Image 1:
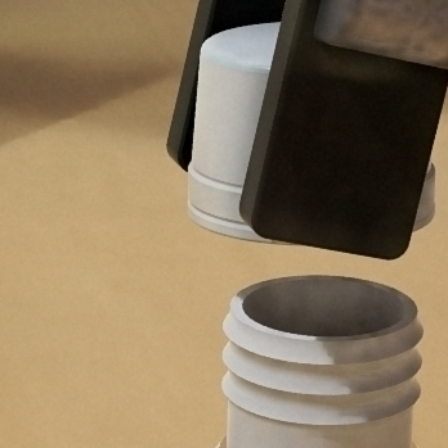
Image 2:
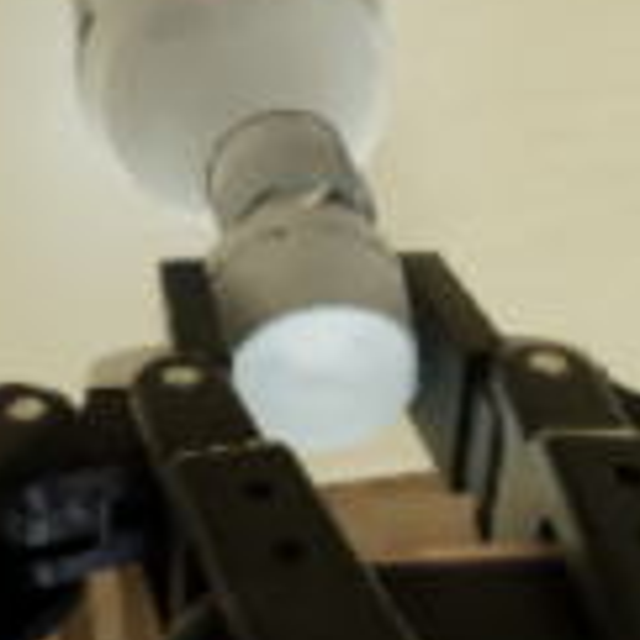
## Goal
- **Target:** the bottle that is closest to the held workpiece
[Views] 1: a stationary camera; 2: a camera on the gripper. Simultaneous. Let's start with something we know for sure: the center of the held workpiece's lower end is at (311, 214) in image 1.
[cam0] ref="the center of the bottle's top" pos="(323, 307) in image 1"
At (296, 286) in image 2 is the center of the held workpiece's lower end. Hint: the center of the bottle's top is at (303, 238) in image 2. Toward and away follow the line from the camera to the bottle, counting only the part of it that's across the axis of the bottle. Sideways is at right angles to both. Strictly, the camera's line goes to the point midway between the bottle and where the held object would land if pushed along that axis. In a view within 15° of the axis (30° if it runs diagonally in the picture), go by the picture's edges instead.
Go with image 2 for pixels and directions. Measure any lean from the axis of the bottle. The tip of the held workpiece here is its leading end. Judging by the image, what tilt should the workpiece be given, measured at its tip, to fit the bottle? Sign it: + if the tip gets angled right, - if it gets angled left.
-4.0°
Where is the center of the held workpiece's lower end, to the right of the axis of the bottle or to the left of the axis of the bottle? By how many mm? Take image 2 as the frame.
4.1 mm left
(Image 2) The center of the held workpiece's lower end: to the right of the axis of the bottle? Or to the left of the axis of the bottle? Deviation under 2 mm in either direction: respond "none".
left
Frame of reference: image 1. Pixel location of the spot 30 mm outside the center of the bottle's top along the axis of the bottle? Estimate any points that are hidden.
(330, 92)
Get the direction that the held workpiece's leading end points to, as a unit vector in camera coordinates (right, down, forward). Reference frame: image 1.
[0.00, 0.96, 0.28]
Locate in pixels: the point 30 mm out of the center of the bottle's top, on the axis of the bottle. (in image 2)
(351, 353)
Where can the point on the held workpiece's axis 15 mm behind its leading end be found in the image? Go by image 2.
(311, 346)
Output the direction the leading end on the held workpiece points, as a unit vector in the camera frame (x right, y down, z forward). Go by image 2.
[-0.04, -0.62, 0.78]
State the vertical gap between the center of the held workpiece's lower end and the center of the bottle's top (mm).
11.8
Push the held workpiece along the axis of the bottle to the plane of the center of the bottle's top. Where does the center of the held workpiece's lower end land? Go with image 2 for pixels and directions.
(280, 244)
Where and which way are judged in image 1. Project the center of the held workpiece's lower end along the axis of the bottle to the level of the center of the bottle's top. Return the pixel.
(308, 297)
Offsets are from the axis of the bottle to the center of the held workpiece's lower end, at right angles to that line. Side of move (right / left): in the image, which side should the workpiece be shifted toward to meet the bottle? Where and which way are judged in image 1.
Right
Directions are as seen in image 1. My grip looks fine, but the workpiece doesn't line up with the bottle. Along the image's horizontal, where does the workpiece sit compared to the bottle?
To the left of it.
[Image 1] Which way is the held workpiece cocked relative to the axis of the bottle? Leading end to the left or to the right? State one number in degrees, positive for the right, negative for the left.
1.3
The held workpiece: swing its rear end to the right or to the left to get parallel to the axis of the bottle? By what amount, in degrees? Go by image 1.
1.3° right
